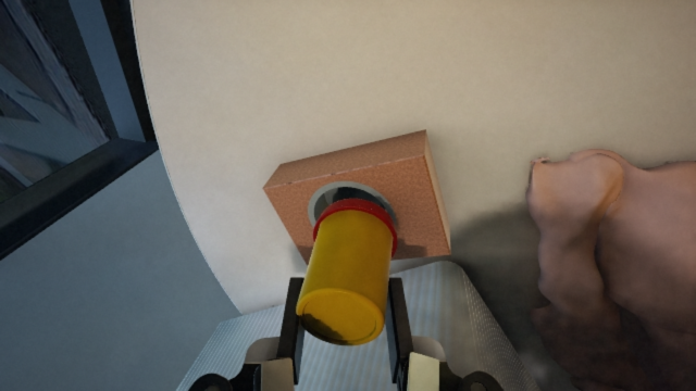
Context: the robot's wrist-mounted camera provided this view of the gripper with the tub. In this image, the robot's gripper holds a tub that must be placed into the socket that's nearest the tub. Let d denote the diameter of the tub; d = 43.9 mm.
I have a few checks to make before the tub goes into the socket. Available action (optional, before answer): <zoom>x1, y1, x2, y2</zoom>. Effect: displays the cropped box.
<zoom>250, 110, 500, 360</zoom>
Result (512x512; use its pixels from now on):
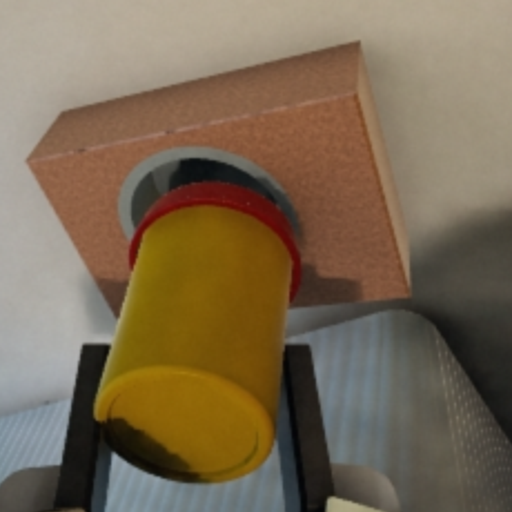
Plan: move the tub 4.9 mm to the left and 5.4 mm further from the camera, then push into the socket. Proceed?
No. Tilt the tub's tail end 3.2° to the left and 2.8° further from the camera, pivoting on its leading end. Then make that move, and slide it straight in.
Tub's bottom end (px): (218, 245)
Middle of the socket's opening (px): (206, 223)
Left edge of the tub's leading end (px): (141, 225)
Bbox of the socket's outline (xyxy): [130, 158, 284, 280]
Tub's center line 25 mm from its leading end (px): (204, 314)
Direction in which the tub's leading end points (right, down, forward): [0.15, -0.55, 0.82]
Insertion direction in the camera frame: [0.21, -0.58, 0.79]
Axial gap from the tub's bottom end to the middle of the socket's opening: 13.2 mm
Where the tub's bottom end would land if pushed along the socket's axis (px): (227, 214)
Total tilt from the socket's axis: 4.3°
